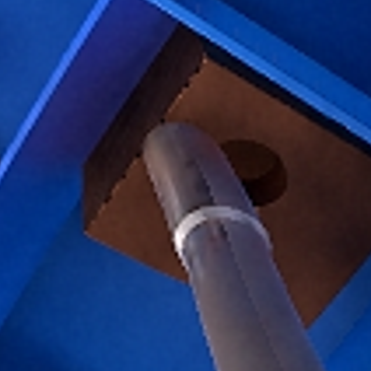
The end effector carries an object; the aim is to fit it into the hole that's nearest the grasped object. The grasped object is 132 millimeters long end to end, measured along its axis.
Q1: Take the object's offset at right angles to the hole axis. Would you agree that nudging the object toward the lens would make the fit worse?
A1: Yes
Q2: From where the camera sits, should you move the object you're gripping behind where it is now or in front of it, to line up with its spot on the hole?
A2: Behind
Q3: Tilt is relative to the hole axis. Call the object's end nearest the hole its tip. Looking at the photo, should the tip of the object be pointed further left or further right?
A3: It should be pointed further right.
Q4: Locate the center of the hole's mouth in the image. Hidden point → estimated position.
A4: [246, 173]
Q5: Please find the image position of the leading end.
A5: [182, 152]
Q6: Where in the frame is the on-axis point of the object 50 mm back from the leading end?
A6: [225, 258]
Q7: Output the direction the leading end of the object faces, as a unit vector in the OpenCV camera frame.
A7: [-0.24, -0.37, 0.90]
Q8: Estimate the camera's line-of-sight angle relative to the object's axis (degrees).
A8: 26°
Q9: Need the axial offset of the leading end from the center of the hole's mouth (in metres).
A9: 0.0071 m
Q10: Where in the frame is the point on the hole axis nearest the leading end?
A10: [251, 186]
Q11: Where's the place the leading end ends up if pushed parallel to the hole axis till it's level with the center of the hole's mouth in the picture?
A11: [179, 139]
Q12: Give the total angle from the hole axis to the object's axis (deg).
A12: 4°
